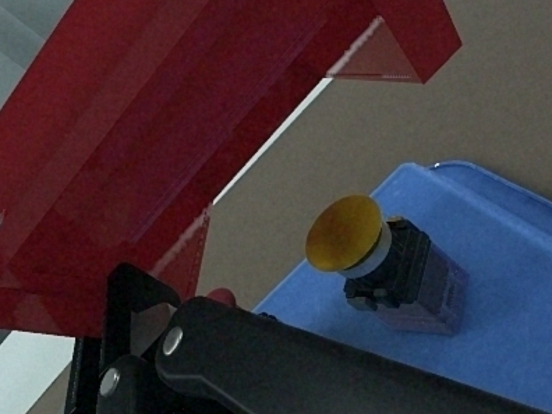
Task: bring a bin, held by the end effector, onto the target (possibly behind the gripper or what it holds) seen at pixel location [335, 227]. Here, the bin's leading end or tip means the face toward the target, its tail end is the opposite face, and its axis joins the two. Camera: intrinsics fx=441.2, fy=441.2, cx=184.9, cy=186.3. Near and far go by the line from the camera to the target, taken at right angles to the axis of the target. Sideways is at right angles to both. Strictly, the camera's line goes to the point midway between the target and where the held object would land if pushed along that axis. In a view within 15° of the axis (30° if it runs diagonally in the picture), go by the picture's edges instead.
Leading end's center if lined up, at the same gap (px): (267, 172)
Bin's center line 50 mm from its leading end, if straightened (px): (182, 87)
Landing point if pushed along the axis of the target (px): (342, 219)

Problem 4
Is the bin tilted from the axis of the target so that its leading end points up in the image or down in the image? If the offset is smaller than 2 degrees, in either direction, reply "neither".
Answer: neither

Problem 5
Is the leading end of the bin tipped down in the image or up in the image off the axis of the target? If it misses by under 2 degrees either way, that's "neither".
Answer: neither

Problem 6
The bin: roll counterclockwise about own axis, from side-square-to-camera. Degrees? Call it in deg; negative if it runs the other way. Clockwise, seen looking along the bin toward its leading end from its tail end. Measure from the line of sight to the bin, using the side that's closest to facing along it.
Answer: -5.6
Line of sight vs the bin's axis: 79.1 degrees
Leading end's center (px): (274, 163)

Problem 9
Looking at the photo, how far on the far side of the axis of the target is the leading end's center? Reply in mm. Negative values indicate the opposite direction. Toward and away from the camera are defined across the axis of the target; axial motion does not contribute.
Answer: -0.1

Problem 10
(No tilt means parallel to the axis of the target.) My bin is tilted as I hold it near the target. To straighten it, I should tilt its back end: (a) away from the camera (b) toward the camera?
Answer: b

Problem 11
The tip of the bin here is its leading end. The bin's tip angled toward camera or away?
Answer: toward
